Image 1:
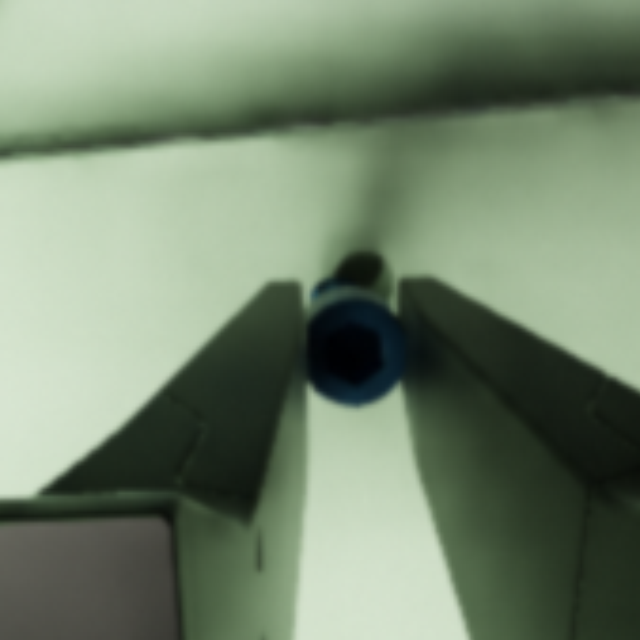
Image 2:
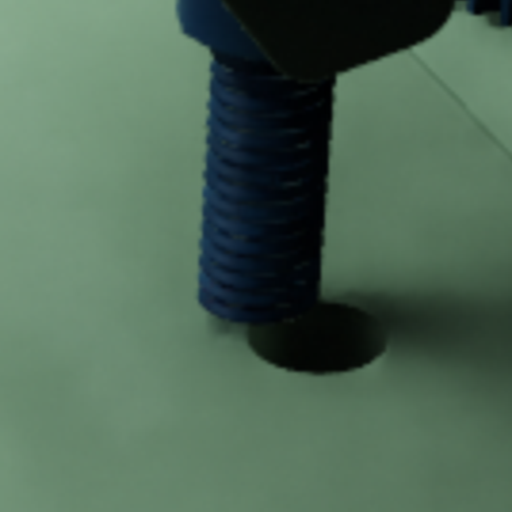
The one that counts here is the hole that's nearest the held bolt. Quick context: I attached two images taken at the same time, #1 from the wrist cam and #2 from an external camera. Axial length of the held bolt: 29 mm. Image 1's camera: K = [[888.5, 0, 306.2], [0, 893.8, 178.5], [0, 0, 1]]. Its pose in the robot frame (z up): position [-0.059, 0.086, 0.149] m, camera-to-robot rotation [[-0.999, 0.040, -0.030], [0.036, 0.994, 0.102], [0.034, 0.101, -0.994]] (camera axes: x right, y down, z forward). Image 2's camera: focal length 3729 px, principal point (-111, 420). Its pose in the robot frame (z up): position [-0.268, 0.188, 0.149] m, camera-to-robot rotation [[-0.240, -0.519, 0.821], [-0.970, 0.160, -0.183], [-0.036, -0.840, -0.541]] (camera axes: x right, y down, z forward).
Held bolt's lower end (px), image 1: (336, 302)
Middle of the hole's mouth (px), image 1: (364, 281)
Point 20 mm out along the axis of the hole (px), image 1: (380, 316)
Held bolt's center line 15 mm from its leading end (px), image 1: (344, 326)
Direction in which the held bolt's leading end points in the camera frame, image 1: [-0.03, -0.07, 1.00]
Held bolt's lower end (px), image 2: (258, 295)
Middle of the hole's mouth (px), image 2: (317, 335)
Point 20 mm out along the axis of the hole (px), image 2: (326, 66)
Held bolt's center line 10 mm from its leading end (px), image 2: (265, 163)
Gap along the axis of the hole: 0.1 cm
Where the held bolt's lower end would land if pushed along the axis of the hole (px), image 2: (257, 309)
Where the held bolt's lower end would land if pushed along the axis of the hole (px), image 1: (336, 301)

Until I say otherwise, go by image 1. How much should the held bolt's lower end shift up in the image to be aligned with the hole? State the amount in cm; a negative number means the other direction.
0.3

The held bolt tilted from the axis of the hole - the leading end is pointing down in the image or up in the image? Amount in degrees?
2 deg down

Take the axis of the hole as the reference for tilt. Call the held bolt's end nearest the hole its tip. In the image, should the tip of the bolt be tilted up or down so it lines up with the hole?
up

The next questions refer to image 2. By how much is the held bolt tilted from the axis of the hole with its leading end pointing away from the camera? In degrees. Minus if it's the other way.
-1

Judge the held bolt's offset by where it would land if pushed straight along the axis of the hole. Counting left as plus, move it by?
-4 mm

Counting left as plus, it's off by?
4 mm
